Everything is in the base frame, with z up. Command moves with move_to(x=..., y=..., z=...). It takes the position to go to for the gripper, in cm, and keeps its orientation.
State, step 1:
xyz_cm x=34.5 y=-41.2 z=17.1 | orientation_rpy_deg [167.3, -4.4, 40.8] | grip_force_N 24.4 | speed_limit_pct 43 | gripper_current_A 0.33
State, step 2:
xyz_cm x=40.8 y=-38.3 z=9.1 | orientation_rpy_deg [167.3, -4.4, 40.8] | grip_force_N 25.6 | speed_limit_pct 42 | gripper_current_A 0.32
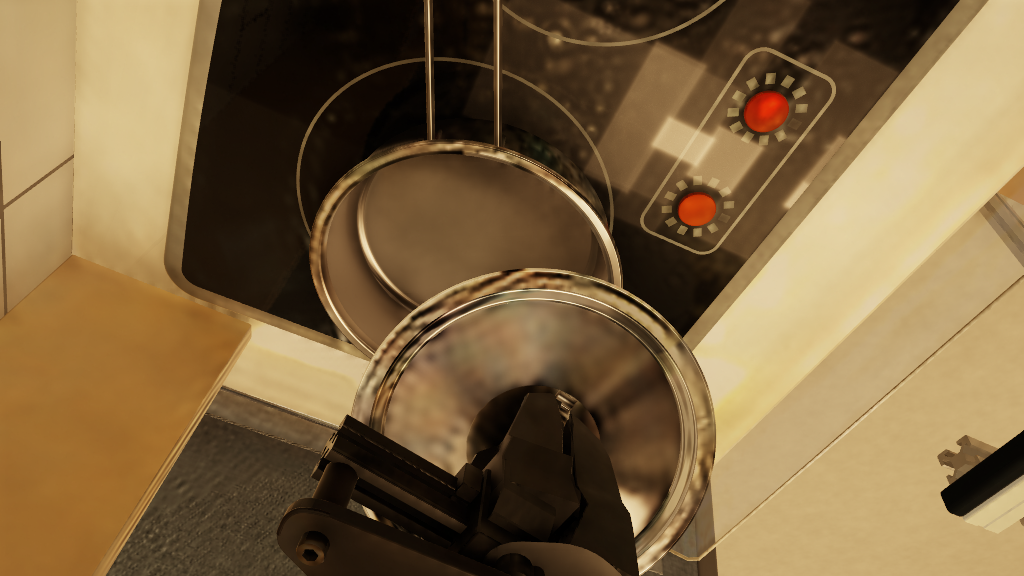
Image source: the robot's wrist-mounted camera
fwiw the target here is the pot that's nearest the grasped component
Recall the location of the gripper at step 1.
x=34.5 y=-41.2 z=17.1
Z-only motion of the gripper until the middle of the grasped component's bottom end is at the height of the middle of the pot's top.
move_to(x=40.8, y=-38.3, z=4.7)
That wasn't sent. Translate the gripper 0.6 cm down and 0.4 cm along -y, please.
move_to(x=40.8, y=-38.7, z=8.5)
